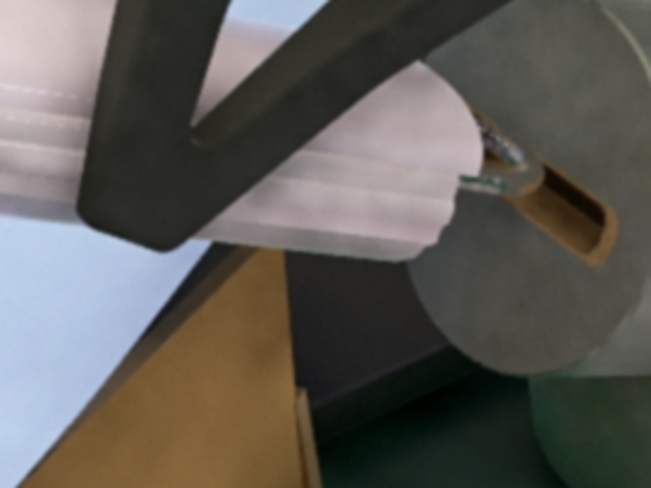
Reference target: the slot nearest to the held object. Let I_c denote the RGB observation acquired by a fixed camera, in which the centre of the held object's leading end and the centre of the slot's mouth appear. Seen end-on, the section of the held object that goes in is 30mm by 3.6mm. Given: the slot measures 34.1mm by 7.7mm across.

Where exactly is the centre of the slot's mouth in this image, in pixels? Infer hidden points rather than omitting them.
(524, 180)
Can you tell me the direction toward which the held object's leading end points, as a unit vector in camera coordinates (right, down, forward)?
[0.73, 0.07, 0.68]
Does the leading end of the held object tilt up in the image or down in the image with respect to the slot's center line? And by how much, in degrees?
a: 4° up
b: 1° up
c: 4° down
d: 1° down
c
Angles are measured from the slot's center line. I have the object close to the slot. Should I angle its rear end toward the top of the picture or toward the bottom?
Bottom
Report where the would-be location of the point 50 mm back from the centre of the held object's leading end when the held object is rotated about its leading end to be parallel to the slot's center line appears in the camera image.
(246, 137)
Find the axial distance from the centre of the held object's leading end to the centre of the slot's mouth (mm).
0.6 mm
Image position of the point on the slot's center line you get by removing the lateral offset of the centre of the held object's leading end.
(521, 180)
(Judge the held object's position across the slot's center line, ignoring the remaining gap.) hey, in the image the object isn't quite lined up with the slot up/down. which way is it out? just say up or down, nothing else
up
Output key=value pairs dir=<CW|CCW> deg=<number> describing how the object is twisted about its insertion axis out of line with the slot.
dir=CCW deg=2
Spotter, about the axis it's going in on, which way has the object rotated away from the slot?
Counterclockwise
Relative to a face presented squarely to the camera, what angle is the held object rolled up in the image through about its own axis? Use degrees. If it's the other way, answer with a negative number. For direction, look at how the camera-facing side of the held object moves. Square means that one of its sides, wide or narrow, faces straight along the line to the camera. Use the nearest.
-19
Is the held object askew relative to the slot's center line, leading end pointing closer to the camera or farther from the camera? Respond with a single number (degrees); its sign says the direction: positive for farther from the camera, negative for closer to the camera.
-1
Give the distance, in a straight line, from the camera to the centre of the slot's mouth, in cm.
42.3 cm
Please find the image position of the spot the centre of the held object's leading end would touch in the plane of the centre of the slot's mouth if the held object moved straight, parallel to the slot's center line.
(523, 151)
